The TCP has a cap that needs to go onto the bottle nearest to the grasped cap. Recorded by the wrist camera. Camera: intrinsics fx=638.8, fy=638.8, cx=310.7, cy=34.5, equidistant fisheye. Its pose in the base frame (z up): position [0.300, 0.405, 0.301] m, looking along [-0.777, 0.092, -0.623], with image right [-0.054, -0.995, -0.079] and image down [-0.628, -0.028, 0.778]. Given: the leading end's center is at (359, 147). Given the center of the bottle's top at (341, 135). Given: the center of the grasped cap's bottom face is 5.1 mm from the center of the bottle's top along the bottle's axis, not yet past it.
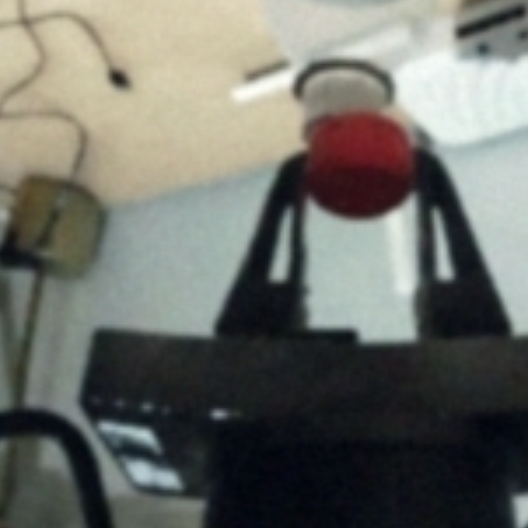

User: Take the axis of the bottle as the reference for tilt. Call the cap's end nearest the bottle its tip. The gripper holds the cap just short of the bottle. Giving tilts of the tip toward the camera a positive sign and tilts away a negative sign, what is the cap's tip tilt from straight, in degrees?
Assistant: -12°

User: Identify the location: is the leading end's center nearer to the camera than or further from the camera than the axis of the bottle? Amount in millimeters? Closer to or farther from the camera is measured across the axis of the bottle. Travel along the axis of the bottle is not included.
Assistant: Nearer, 2 mm

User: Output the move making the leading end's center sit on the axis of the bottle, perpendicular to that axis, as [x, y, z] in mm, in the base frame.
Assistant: [-2.0, 5.6, 0.0]

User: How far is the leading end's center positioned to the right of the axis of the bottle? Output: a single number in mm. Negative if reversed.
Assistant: +5

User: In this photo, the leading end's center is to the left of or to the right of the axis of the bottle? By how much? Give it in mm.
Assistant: Right, 5 mm

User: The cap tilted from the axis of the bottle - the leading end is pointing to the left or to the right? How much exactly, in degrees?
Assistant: Left, 3 degrees

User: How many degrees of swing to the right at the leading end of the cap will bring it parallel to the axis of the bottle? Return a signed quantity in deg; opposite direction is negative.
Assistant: +3

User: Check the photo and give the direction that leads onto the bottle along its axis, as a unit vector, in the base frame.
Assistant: [0.00, 0.00, -1.00]

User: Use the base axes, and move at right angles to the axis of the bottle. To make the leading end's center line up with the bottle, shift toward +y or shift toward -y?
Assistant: +y

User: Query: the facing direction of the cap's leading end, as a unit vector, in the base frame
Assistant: [-0.20, 0.06, -0.98]
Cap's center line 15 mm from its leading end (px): (360, 188)
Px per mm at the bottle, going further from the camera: 1.6
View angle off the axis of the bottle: 60 degrees
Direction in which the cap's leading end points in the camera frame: [0.03, -0.64, 0.77]
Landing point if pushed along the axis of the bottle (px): (360, 132)
